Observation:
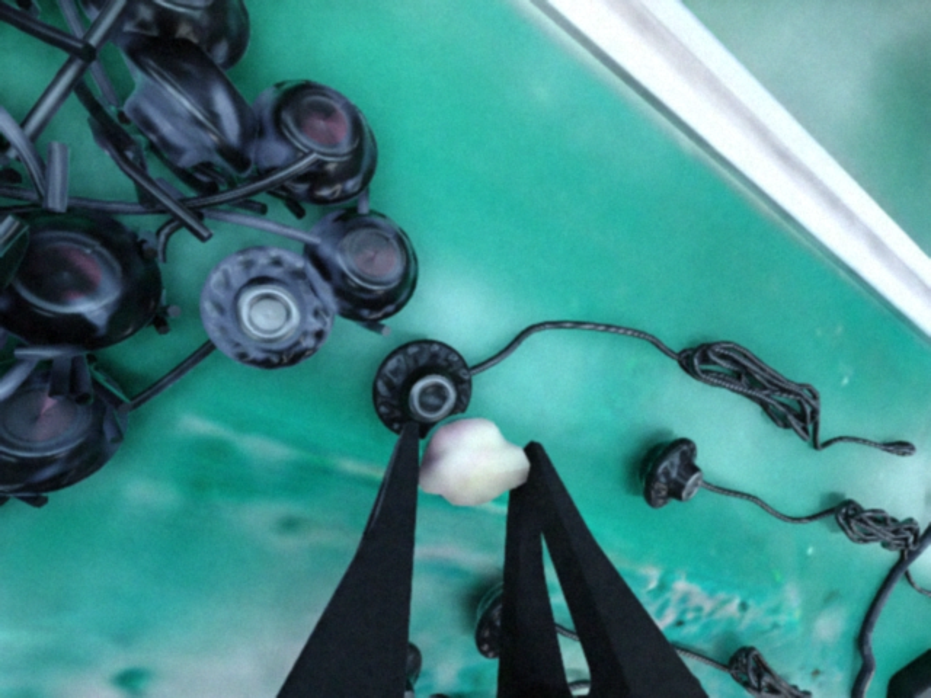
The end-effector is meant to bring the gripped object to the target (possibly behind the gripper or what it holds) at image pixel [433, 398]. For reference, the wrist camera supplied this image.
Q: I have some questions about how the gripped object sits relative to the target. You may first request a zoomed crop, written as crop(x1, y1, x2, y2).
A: crop(340, 350, 520, 530)
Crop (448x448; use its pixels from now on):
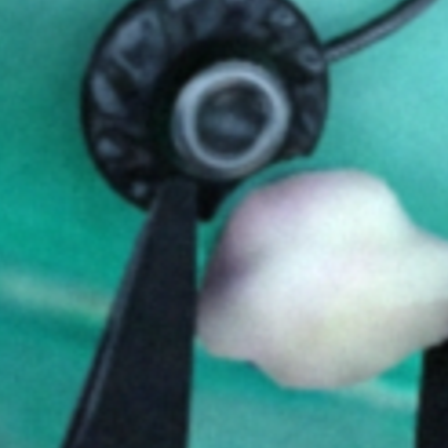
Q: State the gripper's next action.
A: Tilt the gripped object's back end 12 degrees right and 3 degrees up in the image, pivoting on its leading end. Shift the gripped object 1.1 mm right and 6.7 mm up in the image. Then slide it straight on.
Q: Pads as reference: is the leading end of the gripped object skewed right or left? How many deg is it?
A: Right, 1 degree
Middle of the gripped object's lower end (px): x=307, y=253
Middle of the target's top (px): x=232, y=121
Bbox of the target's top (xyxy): [171, 60, 290, 181]
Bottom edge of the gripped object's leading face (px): x=306, y=345
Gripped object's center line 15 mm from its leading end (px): x=329, y=316
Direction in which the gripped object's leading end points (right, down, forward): [-0.17, -0.24, 0.96]
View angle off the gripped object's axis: 28 degrees
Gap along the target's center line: 33.6 mm
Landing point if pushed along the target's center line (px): x=226, y=165
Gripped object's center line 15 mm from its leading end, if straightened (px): x=356, y=306
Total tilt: 12 degrees
